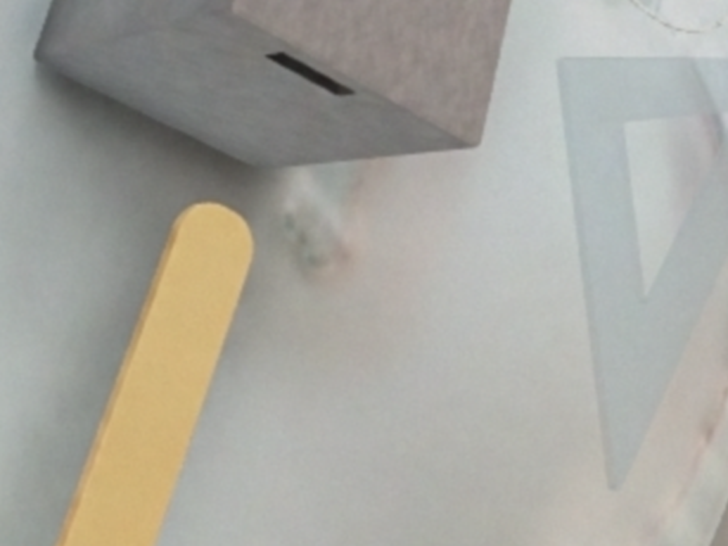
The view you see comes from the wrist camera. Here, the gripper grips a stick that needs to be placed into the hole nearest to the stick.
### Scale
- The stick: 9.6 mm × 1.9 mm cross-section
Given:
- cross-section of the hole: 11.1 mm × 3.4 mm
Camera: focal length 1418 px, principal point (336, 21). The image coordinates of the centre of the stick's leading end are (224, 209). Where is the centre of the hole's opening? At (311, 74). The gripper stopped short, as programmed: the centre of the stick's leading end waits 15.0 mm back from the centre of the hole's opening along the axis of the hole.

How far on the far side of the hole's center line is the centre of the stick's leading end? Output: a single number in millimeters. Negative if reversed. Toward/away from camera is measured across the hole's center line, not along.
6.7

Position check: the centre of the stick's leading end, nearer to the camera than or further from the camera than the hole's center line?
Further

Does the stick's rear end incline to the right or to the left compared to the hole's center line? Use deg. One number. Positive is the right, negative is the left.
-4

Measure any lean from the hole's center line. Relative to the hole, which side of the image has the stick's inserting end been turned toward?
Right
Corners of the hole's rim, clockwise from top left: (262, 55), (282, 51), (358, 93), (338, 96)
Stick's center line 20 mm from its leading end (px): (161, 389)
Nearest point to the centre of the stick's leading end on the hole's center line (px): (275, 207)
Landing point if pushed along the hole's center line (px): (260, 81)
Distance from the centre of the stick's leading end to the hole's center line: 8.4 mm
